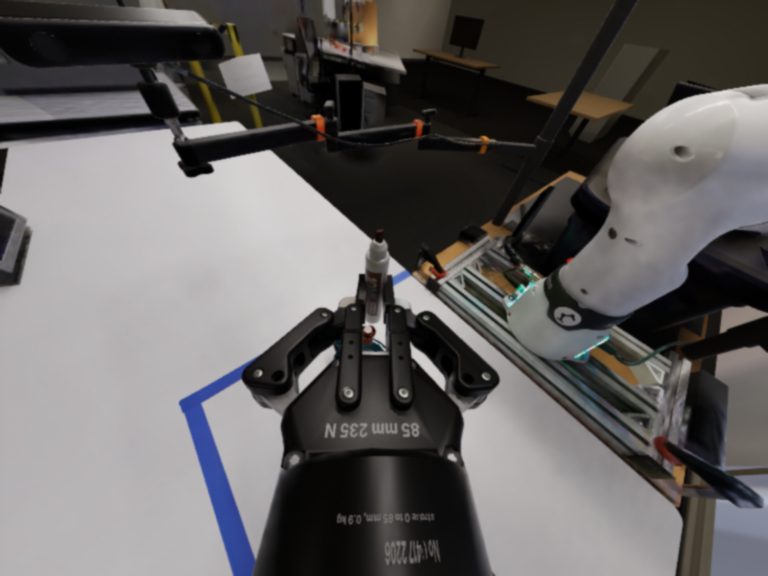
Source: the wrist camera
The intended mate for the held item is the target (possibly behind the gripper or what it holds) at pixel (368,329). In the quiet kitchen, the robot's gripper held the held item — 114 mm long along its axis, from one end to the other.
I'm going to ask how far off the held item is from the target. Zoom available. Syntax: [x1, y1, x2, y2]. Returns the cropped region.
[310, 260, 410, 360]
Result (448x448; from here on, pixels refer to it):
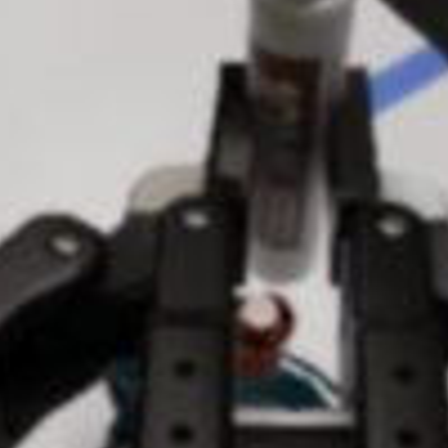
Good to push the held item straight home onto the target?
Not yet. Tilt the held item's upper end 3.2 deg away from the camera, pivoting on its lower end. Move the held item 3.4 mm left and 2.2 mm toward the camera. Then slide it straight on.
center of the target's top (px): (260, 311)
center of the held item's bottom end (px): (281, 251)
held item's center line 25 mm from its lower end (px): (285, 195)
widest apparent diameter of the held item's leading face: 77 px
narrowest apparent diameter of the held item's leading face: 69 px
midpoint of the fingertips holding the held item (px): (292, 106)
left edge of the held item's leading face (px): (242, 247)
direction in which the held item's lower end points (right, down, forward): [-0.08, 0.57, 0.82]
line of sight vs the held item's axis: 27.8 deg
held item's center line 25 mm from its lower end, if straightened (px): (288, 190)
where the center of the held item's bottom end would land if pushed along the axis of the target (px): (274, 304)
